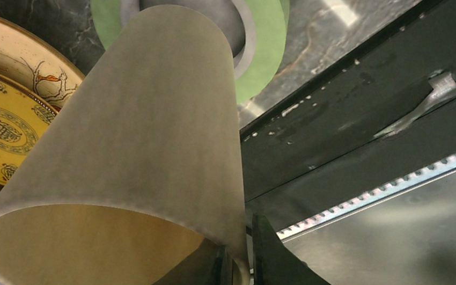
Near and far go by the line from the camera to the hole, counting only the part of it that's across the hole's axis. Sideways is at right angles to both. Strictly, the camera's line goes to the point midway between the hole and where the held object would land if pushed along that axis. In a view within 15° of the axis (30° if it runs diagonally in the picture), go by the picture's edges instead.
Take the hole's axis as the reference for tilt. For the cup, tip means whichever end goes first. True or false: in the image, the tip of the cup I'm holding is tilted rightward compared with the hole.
False

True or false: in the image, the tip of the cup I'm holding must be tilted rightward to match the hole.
True

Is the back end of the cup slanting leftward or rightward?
It slants rightward.

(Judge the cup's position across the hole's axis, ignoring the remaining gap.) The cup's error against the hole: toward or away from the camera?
Away

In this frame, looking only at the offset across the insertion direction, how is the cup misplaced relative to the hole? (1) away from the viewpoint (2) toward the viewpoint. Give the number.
1
